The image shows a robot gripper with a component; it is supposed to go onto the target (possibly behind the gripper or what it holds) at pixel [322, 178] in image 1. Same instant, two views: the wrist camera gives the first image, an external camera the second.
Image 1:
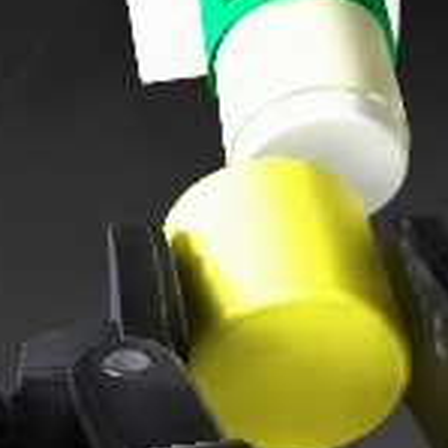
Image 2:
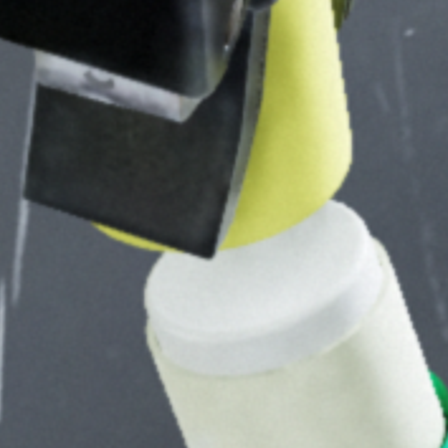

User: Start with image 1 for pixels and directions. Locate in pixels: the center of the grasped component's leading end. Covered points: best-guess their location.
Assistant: (263, 242)
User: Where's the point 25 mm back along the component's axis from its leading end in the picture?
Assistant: (291, 361)
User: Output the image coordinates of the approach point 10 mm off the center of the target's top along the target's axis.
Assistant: (331, 229)
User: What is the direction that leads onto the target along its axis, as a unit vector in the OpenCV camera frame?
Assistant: [0.00, -0.77, 0.64]
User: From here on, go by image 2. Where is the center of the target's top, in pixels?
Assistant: (254, 263)
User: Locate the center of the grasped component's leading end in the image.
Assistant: (210, 162)
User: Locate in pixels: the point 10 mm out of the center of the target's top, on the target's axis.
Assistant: (226, 187)
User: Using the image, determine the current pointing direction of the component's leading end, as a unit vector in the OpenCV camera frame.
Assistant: [0.11, 0.76, 0.64]
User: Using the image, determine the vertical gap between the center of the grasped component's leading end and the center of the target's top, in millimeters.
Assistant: 7 mm
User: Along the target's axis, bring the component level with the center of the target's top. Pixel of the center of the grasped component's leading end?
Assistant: (229, 214)
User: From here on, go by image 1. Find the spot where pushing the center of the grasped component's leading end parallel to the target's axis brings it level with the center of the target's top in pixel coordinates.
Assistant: (258, 207)
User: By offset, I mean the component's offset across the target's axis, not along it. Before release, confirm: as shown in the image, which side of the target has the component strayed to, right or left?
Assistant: Left
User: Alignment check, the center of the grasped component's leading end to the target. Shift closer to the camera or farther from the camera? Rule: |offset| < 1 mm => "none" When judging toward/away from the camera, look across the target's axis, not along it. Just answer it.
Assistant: Closer
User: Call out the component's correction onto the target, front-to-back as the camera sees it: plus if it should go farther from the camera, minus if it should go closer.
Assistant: -4 mm
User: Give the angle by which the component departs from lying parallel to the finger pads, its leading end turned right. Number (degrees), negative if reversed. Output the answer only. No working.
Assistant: 1
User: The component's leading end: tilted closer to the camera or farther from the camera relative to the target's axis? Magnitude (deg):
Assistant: Farther, 10°
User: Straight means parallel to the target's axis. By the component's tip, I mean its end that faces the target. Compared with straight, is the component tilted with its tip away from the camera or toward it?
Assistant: It's tilted with its tip away from the camera.
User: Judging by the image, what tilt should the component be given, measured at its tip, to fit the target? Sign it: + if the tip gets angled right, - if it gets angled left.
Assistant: 4°
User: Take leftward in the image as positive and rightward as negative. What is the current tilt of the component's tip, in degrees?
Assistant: 4°
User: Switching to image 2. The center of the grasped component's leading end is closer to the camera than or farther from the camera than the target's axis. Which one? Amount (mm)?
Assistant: Farther, 11 mm
